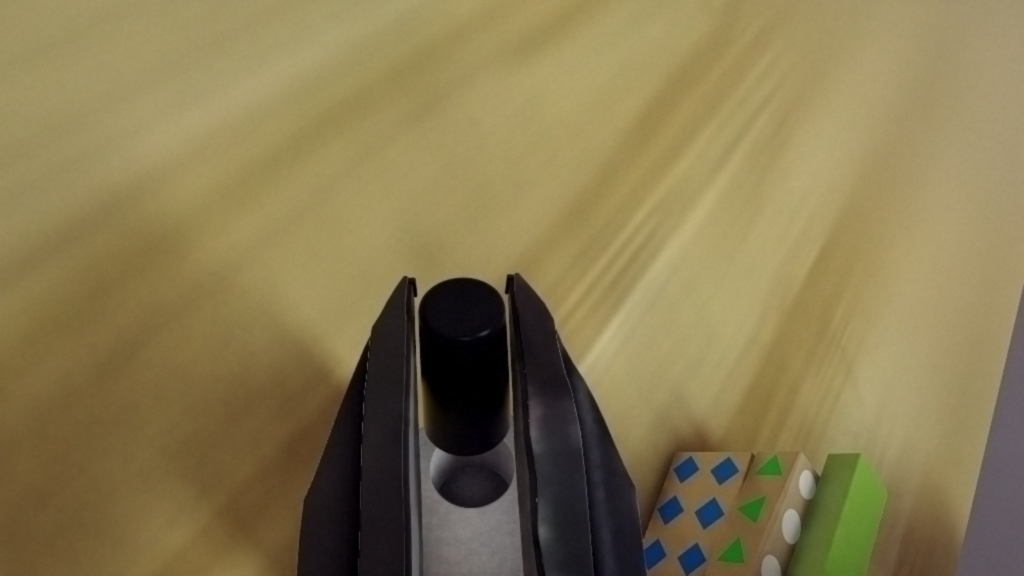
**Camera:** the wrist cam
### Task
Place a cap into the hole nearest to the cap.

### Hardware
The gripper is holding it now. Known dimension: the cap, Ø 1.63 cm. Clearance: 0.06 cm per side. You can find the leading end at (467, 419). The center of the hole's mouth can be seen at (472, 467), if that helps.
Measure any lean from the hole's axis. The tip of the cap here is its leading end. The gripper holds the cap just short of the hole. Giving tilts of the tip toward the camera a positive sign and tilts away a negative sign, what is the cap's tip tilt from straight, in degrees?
+6°
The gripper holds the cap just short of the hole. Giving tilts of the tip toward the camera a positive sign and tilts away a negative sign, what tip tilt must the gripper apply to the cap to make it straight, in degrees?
-6°
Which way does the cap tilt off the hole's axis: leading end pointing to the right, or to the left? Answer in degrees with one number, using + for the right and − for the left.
-1
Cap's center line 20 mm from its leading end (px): (463, 348)
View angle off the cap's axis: 35°
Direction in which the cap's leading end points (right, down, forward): [-0.02, 0.71, 0.70]
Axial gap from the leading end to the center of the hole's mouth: 19.8 mm
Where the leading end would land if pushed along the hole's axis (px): (470, 466)
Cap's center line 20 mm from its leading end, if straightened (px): (462, 359)
